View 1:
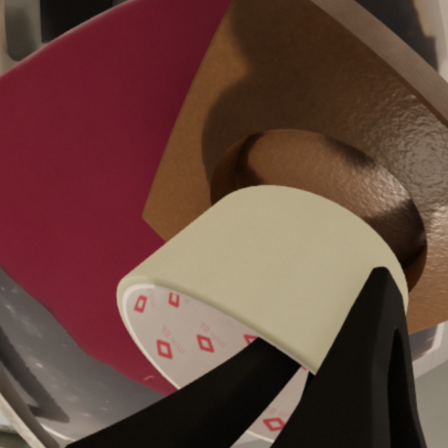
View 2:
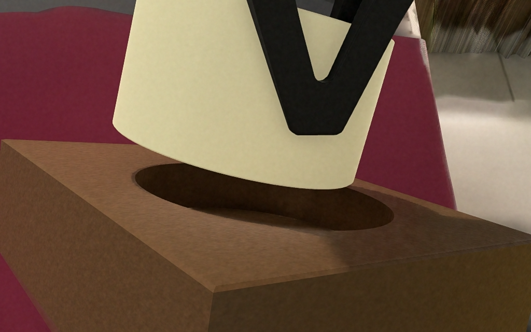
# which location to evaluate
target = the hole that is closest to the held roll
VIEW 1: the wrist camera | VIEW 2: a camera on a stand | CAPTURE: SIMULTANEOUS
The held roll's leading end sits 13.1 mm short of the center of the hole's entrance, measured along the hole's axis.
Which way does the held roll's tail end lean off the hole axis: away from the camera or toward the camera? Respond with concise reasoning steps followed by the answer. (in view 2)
If it were straight, the held roll would be seen about 82° from end-on
It's seen about 79° from end-on
Its tail end leans 82 - 79 = 3° toward the camera, so its leading end points away from the camera
Final answer: Toward
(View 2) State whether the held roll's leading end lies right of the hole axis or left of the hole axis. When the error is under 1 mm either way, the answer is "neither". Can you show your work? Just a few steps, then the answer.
Leading end at (235, 147), hole at (265, 190)
Gap along the axis ≈ 13.1 mm
Pushed straight in, it lands at (230, 183)
Its miss has a component of 35.5 px left
Scale that way ≈ 2.84 px/mm
Offset = 35.5 / 2.84 = 12.5 mm
Final answer: Left
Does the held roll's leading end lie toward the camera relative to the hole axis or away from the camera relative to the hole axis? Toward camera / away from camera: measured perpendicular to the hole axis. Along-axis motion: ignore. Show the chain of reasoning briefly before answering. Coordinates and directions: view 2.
View 2: leading end at (235, 147), hole at (265, 190)
View 1: leading end at (294, 285), hole at (306, 239)
Let g be the gap along the axis, d the offset away from view 2's camera, and s the offset to the right in view 2
s ≈ -12.5 mm
In view 2 it looks 13.3 mm out along the axis: 0.98 g + 0.2 d + 0.01 s = 13.3
In view 1 it looks 5.5 mm across the axis (right is positive): -0.79 d - 0.61 s = 5.5
Solving: g = 13.2 mm, d = 2.7 mm
Final answer: Away
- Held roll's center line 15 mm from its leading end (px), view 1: (276, 313)
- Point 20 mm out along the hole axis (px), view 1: (283, 276)
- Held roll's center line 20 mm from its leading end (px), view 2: (249, 92)
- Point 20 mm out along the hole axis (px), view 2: (274, 134)
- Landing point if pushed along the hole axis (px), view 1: (308, 262)
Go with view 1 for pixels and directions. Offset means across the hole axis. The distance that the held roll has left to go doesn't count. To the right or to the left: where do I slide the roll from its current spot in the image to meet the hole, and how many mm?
To the left, 5.1 mm
